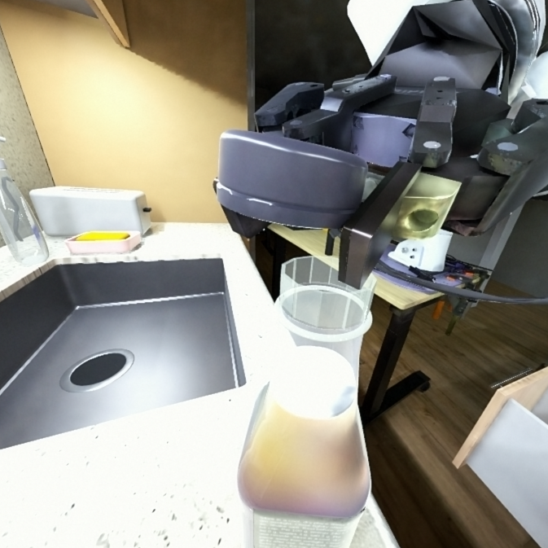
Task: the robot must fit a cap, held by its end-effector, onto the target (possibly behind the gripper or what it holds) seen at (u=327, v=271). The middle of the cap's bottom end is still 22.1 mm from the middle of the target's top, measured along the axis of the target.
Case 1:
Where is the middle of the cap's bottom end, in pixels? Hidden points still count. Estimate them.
(291, 207)

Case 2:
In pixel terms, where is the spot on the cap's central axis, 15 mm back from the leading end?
(299, 149)

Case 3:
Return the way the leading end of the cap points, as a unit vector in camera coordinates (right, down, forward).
[-0.17, 0.87, 0.46]

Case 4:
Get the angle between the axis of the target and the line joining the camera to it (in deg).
68°

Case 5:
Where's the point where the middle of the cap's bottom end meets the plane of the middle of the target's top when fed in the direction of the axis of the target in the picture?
(287, 275)

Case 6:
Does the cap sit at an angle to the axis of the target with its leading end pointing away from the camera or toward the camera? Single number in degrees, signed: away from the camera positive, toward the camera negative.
+4

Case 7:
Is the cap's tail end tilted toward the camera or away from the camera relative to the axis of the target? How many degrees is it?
Toward, 4°

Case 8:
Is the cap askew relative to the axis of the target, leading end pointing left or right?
Left

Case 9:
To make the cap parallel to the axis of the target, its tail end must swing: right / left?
Left

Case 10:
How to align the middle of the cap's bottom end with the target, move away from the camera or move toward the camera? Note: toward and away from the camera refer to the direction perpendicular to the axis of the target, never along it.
Away

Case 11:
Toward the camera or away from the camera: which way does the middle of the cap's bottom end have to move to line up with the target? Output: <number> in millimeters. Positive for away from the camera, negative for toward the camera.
+7.5

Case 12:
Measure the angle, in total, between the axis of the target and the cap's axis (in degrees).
6°
